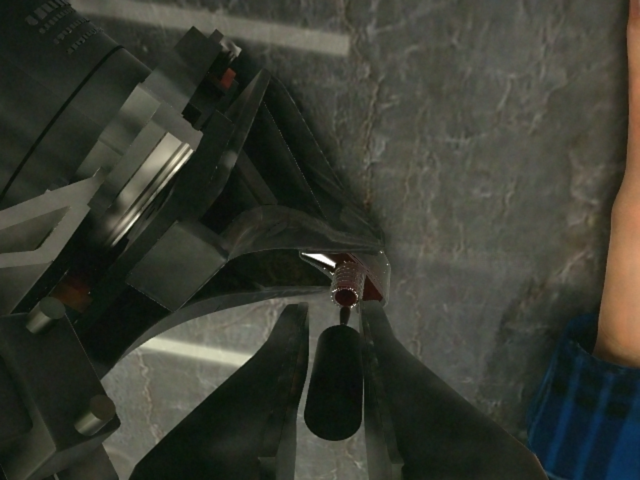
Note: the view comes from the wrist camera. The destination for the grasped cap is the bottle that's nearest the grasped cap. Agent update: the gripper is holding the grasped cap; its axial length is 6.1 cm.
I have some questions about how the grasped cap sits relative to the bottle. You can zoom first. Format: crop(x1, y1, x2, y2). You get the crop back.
crop(290, 260, 390, 360)
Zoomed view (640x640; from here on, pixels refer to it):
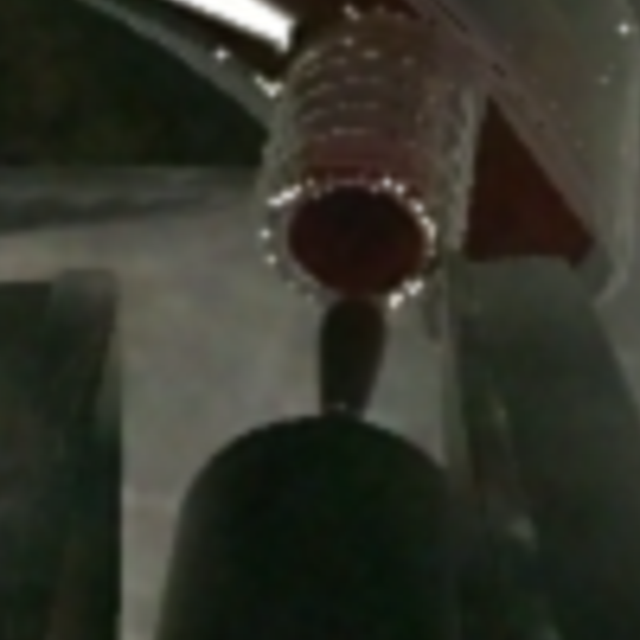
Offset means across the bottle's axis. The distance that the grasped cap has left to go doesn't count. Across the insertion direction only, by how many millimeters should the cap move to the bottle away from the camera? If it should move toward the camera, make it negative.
-4.6 mm
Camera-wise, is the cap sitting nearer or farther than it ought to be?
farther
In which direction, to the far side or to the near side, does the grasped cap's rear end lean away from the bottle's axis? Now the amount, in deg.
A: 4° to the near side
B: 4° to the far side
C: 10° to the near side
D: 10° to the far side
C
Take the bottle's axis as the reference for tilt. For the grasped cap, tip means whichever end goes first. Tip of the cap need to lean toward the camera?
Yes
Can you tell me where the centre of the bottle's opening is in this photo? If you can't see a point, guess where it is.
(354, 241)
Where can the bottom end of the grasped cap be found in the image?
(355, 319)
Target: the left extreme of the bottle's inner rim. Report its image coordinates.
(289, 232)
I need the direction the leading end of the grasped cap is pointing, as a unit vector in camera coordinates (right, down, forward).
[0.09, -0.34, 0.94]
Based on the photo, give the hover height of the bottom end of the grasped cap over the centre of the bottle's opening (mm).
1.0 mm
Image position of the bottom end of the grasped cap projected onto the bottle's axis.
(353, 252)
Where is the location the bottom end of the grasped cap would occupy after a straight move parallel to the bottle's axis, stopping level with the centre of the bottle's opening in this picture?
(357, 308)
